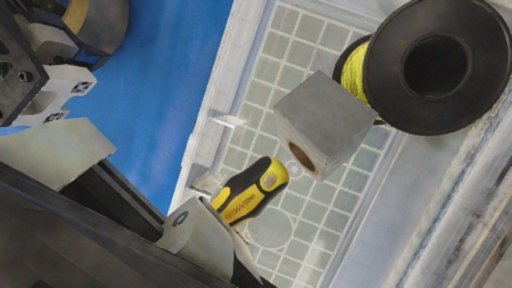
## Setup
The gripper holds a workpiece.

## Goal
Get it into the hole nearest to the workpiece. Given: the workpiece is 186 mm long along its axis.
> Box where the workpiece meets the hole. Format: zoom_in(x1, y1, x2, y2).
zoom_in(210, 70, 370, 230)
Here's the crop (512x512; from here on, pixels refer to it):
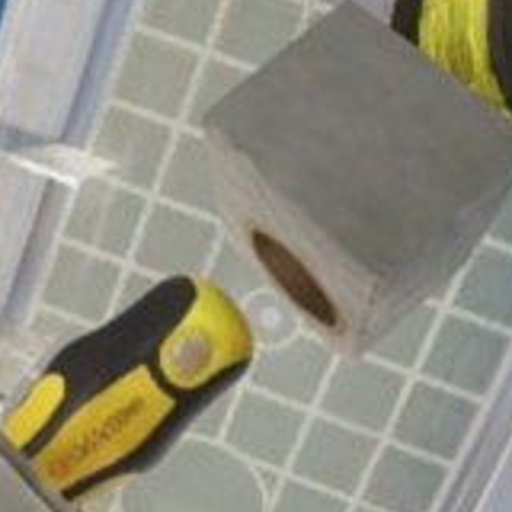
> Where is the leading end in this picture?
(233, 303)
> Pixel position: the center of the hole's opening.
(292, 278)
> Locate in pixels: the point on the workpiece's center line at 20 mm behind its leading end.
(154, 368)
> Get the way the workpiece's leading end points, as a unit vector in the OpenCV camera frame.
[0.77, -0.62, 0.13]
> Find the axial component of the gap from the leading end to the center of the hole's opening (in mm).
15.6
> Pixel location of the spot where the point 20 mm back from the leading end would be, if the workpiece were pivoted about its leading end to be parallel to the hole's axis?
(155, 369)
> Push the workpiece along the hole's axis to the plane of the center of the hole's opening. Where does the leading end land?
(292, 253)
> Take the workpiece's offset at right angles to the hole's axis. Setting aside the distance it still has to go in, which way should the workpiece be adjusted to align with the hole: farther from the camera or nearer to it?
Farther
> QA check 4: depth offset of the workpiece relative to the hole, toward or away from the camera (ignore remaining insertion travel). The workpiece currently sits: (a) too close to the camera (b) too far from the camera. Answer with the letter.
a
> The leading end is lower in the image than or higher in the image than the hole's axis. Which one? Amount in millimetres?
4.0 mm higher
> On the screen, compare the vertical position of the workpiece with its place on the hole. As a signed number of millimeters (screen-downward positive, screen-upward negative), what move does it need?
+4.0 mm
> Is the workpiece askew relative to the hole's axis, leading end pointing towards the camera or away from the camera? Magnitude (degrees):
0°
